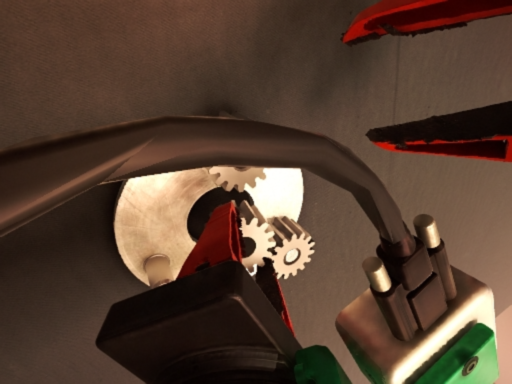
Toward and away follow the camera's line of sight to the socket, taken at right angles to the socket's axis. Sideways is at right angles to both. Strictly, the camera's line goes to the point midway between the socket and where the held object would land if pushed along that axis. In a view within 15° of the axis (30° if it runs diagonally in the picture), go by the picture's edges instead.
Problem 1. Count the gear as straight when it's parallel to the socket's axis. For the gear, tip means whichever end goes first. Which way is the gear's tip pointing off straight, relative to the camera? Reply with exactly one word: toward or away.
away
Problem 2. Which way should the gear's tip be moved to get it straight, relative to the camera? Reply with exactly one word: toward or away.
toward
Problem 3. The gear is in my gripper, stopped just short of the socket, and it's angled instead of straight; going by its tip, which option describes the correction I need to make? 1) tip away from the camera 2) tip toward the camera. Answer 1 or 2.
2
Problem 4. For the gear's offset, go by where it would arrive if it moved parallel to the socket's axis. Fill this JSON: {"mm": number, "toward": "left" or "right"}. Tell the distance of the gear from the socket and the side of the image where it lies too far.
{"mm": 3, "toward": "right"}
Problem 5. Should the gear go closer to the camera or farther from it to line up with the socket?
Closer
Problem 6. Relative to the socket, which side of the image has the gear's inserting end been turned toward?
Right
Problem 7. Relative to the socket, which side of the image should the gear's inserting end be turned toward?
Left
